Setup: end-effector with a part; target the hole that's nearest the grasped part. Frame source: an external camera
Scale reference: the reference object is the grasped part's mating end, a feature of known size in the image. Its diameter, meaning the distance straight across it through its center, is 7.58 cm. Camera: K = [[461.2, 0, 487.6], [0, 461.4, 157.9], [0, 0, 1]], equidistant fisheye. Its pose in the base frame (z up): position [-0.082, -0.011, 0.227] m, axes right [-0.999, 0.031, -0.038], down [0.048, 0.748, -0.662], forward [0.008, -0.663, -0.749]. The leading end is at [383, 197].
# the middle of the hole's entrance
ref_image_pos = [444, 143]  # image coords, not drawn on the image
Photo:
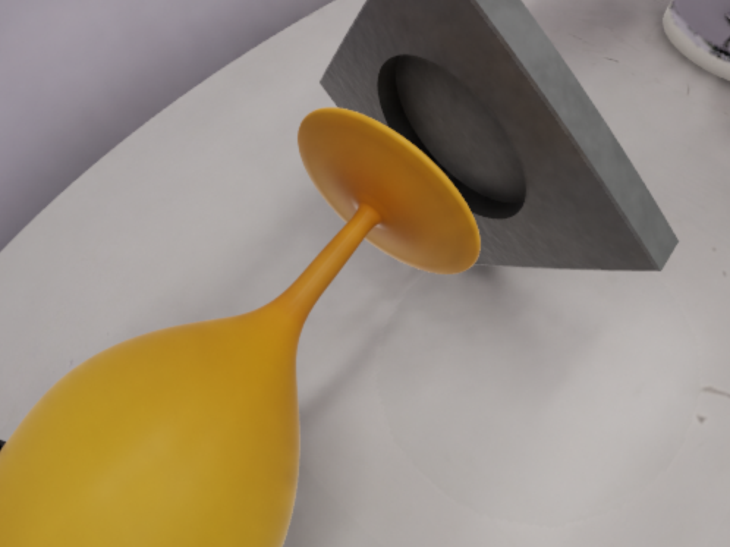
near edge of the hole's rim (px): [487, 106]
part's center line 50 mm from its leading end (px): [290, 310]
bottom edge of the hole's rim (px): [509, 217]
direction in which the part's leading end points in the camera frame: [0.46, -0.64, 0.61]
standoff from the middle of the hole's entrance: 34.0 mm
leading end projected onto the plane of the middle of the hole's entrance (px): [450, 139]
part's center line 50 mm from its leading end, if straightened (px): [273, 296]
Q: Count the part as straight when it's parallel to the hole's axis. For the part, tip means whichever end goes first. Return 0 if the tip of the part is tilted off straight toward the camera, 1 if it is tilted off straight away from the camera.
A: 1
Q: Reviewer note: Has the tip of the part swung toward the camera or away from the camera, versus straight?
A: The tip has swung 10° away from the camera.
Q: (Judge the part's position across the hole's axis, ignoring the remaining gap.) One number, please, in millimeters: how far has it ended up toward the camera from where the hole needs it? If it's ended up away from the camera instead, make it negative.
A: +5.7 mm
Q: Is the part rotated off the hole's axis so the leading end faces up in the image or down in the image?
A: up
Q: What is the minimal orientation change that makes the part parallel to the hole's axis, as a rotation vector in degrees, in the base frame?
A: [-2, 2, -12]
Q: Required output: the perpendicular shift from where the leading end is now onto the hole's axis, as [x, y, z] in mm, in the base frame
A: [2.7, -2.4, -4.4]
